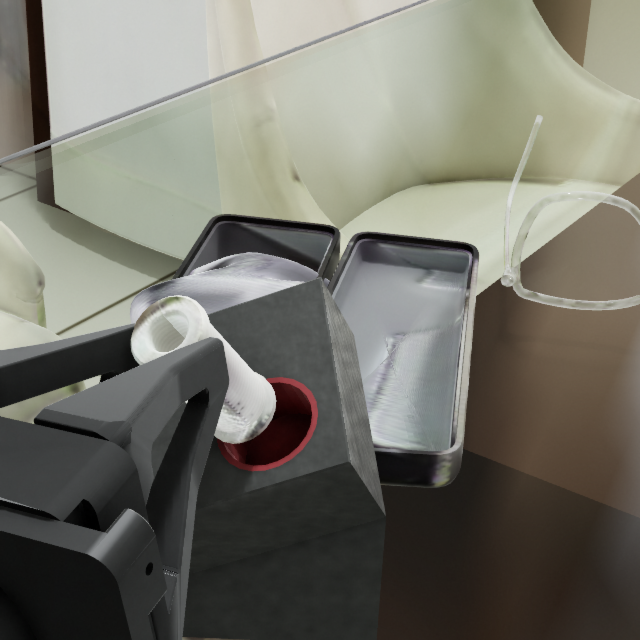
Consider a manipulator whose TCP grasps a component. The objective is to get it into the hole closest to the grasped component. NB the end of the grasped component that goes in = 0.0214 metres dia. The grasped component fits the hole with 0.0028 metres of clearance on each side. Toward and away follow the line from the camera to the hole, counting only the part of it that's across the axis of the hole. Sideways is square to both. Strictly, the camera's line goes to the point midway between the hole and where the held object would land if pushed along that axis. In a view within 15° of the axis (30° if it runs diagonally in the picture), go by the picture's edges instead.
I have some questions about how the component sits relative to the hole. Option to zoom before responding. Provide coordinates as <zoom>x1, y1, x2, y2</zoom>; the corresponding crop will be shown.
<zoom>100, 280, 370, 550</zoom>
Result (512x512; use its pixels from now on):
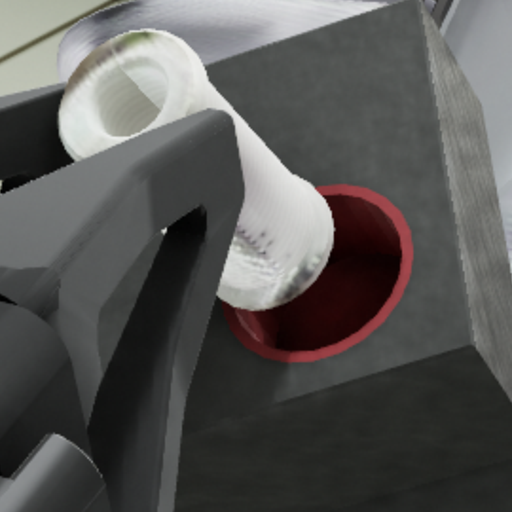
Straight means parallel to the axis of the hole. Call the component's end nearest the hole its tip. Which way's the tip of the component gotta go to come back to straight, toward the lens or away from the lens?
Toward
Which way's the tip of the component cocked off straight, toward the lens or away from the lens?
Away
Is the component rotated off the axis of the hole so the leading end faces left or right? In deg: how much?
Right, 5°
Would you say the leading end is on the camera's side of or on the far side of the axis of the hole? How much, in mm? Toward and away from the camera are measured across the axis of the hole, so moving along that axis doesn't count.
Far side, 7 mm
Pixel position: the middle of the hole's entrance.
(316, 271)
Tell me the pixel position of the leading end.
(269, 245)
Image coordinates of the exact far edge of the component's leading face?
(234, 198)
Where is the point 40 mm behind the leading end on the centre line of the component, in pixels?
(153, 129)
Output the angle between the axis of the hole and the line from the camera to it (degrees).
39°
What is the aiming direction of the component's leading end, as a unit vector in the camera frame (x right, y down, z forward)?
[0.35, 0.45, 0.82]
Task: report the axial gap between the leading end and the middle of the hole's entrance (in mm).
3 mm
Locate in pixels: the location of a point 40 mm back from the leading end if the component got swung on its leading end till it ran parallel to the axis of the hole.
(159, 95)
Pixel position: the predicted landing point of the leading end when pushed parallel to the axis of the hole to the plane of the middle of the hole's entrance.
(278, 256)
